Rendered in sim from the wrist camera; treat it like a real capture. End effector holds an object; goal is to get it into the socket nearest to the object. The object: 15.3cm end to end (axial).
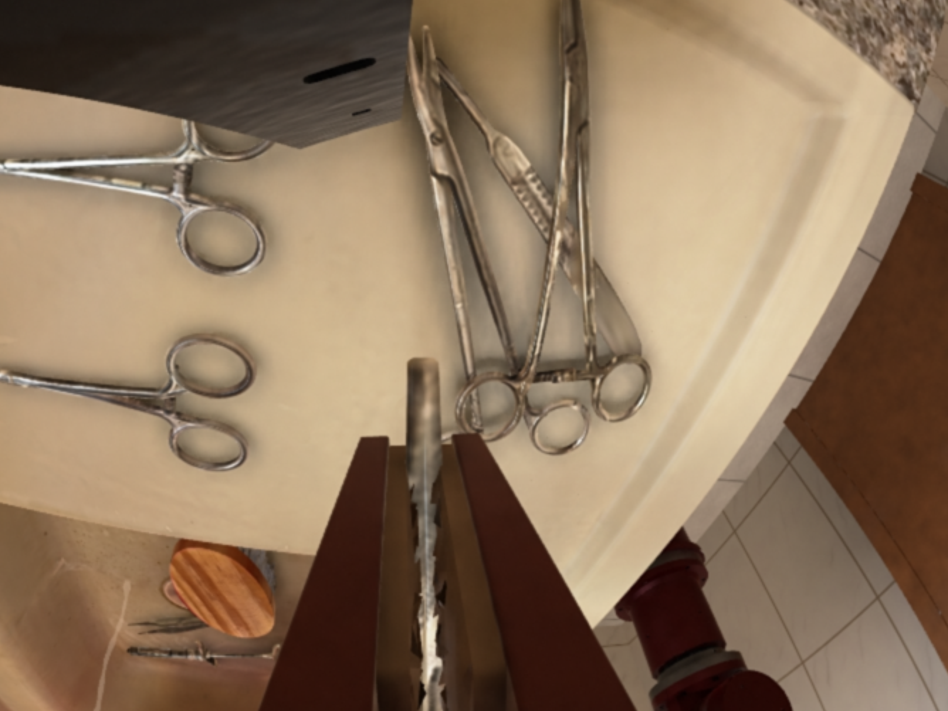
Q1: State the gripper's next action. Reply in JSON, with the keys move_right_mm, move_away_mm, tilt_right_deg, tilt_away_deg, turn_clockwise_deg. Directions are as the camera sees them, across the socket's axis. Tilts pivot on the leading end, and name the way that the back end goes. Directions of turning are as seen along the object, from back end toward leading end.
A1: {"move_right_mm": 0.0, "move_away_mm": 2.2, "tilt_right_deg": 13, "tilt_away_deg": -7, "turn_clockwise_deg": 0}
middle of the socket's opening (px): (339, 70)
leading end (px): (422, 358)
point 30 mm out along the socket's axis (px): (423, 363)
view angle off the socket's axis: 78°
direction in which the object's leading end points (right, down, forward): [-0.03, -0.89, -0.46]
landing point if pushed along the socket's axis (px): (338, 65)
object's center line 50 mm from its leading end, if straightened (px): (508, 676)
